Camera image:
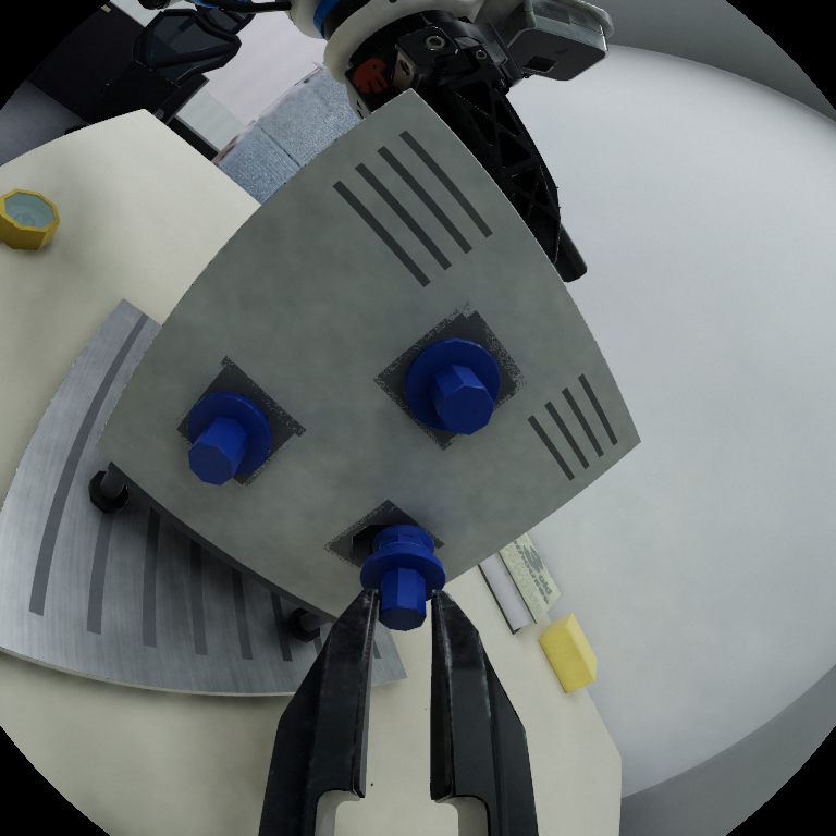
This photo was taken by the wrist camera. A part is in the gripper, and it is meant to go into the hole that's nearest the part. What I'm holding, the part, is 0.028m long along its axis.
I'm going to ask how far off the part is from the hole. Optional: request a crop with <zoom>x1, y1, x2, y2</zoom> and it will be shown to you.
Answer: <zoom>260, 440, 480, 660</zoom>
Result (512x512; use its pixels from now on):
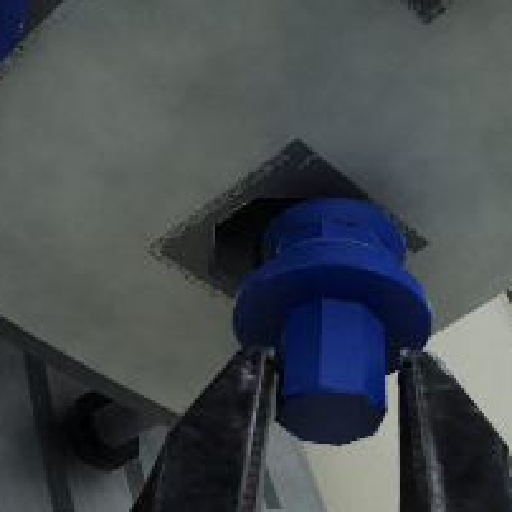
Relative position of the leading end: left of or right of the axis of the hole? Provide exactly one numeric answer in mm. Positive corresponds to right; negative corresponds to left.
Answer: +6.9
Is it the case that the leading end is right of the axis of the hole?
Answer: yes
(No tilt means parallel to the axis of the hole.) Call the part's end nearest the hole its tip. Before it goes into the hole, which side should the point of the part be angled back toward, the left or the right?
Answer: It should be angled back toward the left.
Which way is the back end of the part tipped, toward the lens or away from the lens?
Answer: Toward the lens
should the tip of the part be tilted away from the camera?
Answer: no
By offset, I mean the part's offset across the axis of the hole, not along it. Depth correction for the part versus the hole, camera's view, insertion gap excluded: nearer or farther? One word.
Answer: farther
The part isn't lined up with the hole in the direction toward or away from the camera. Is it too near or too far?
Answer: Too near
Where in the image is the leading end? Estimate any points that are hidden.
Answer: (333, 238)
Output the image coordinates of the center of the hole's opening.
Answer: (282, 251)
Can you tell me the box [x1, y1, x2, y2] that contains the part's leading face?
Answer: [267, 189, 400, 283]
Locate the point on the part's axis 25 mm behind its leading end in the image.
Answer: (330, 396)
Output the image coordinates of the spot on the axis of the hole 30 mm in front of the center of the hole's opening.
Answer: (298, 441)
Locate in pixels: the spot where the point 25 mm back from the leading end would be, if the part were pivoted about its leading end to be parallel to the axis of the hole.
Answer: (357, 399)
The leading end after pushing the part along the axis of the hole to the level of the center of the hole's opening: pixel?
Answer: (331, 220)
